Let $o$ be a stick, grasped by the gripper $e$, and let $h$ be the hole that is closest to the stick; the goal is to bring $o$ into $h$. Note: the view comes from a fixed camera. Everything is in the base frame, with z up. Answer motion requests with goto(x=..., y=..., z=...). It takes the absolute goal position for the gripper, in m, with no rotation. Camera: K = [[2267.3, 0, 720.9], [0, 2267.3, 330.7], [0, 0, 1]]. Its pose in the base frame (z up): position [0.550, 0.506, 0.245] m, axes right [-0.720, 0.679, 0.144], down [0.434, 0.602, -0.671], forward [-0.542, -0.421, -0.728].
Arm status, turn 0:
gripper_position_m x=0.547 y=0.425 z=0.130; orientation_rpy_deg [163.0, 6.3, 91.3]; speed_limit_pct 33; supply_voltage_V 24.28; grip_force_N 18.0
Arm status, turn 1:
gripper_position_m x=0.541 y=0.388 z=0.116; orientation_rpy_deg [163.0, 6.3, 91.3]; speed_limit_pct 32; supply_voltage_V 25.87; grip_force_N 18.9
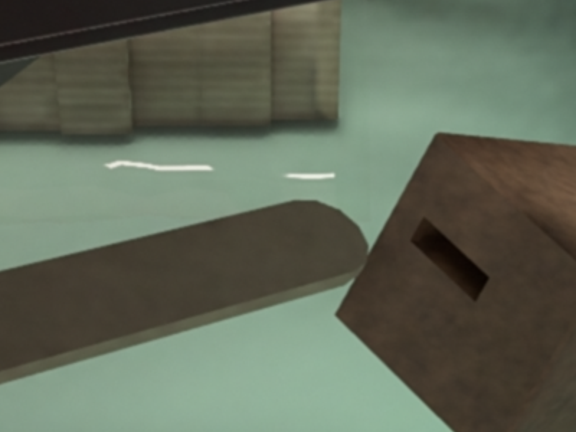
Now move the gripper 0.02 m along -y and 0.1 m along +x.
goto(x=0.641, y=0.368, z=0.116)
